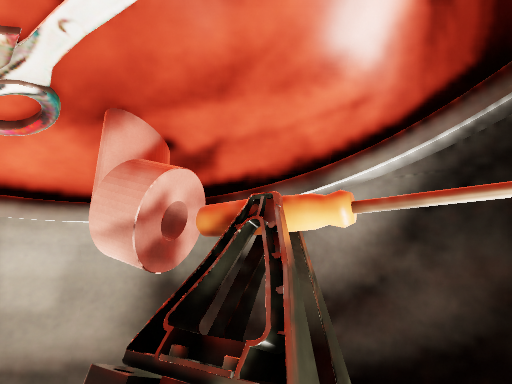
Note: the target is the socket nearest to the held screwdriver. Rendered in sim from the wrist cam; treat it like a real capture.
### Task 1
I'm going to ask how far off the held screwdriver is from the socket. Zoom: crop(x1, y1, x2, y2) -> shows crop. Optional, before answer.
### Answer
crop(130, 140, 240, 250)
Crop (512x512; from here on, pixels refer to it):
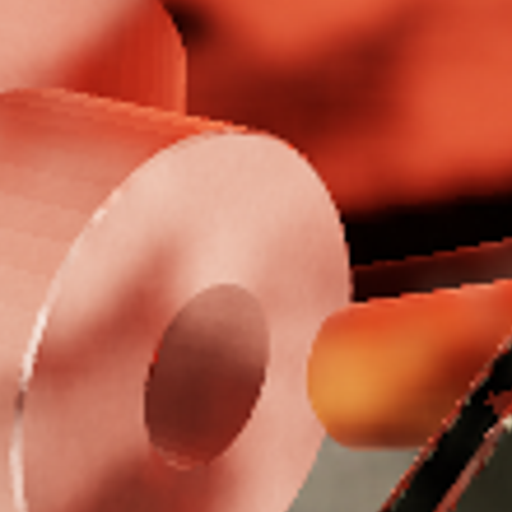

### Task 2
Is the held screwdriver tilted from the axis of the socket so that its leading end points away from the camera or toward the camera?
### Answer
Away

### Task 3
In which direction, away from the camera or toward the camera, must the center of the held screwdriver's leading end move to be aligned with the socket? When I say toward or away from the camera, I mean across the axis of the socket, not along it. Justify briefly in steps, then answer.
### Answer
Leading end at (329, 380), socket at (210, 376)
Gap along the axis ≈ 12.9 mm
Pushed straight in, it lands at (235, 354)
Its miss has a component of 17.7 px away from the camera
Scale that way ≈ 5.29 px/mm
Offset = 17.7 / 5.29 = 3.3 mm
Answer: Toward

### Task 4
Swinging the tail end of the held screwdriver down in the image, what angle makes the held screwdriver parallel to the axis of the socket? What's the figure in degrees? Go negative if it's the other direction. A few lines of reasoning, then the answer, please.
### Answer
Leading end at (329, 380)
10 mm back along its center line: (402, 373)
If it were straight, that would be at (407, 402)
The difference has a component of 26.5 px up in the image
At about 9.43 px/mm, that's 26.5 / 9.43 = 2.8 mm
Its tail end leans asin(2.8 / 10) = 16° that way, so its leading end points down in the image
Answer: 16

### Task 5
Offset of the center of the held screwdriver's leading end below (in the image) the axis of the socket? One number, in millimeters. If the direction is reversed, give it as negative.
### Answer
-3.2

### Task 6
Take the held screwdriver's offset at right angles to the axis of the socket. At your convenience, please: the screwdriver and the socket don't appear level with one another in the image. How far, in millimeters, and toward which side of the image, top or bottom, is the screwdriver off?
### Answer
Toward the top, 3.2 mm
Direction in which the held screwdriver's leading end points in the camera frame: [-0.86, 0.13, 0.49]
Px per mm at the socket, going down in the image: 9.1
